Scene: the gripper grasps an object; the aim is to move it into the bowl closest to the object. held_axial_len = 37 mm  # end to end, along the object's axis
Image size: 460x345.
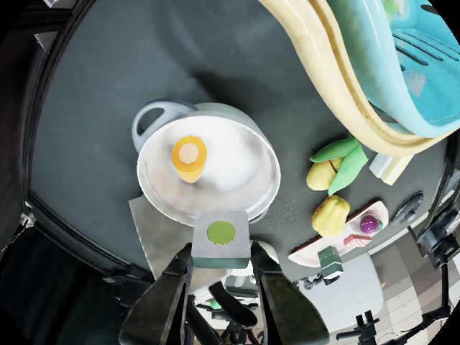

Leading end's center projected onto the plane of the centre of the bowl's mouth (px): [222, 199]
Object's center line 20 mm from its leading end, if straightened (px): [221, 241]
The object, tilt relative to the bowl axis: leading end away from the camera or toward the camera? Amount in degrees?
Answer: Toward, 2°
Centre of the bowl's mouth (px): [207, 186]
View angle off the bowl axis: 43°
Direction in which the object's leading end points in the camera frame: [-0.01, -0.65, 0.76]
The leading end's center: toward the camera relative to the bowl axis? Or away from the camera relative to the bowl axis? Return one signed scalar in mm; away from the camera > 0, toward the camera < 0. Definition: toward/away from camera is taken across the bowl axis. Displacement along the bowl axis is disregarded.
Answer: 13
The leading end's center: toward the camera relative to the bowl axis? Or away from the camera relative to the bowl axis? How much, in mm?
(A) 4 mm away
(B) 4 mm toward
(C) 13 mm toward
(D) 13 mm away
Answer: D
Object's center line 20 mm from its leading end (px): [221, 241]
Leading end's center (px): [221, 218]
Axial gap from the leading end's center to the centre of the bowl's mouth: 20 mm
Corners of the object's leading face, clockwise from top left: [196, 209], [247, 210], [244, 225], [199, 225]
